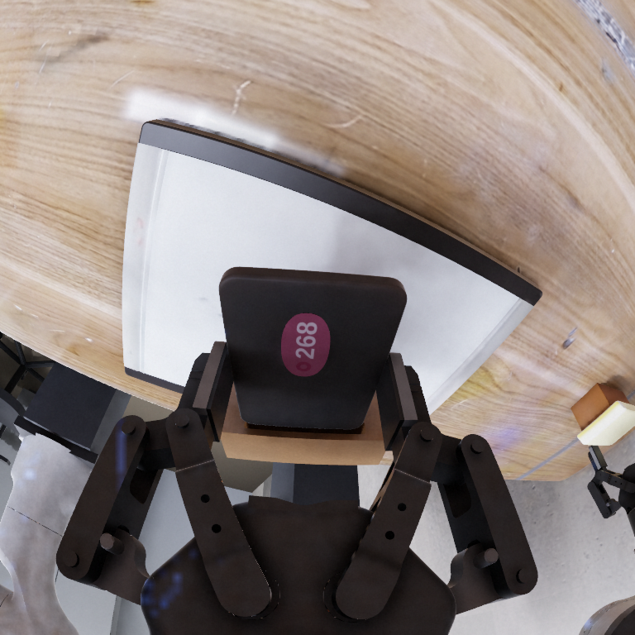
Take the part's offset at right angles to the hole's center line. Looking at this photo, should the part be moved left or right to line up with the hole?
It should be moved right.
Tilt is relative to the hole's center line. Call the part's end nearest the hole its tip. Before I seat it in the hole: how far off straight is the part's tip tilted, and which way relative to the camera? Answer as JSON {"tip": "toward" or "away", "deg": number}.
{"tip": "away", "deg": 3.4}
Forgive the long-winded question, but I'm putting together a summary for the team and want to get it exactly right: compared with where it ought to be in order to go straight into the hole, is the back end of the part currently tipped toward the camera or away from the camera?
Toward
